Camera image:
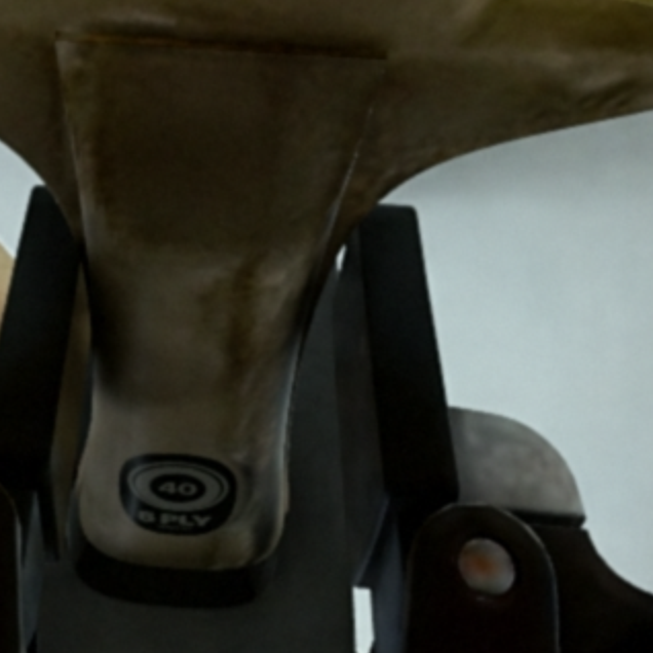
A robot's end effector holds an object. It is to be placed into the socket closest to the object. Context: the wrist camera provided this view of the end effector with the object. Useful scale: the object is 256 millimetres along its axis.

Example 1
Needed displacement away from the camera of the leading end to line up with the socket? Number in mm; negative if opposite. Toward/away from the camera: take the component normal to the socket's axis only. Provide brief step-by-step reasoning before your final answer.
Leading end at (181, 492), socket at (174, 520)
Gap along the axis ≈ 2.2 mm
Pushed straight in, it lands at (180, 498)
Its miss has a component of 23.0 px away from the camera
Scale that way ≈ 6.11 px/mm
Offset = 23.0 / 6.11 = 3.8 mm
Final answer: -3.8

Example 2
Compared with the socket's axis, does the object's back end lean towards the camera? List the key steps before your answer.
Leading end at (181, 492)
50 mm back along its center line: (203, 331)
If it were straight, that would be at (209, 321)
The difference has a component of 10.8 px towards the camera
At about 6.93 px/mm, that's 10.8 / 6.93 = 1.6 mm
Its back end leans asin(1.6 / 50) = 2° that way, so its leading end points away from the camera
Final answer: yes

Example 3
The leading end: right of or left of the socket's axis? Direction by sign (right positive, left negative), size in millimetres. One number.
+0.5

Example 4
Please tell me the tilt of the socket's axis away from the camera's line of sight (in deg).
23

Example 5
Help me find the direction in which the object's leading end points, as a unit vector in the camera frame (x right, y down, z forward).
[-0.04, 0.65, 0.75]

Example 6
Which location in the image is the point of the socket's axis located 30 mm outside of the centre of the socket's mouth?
(187, 432)
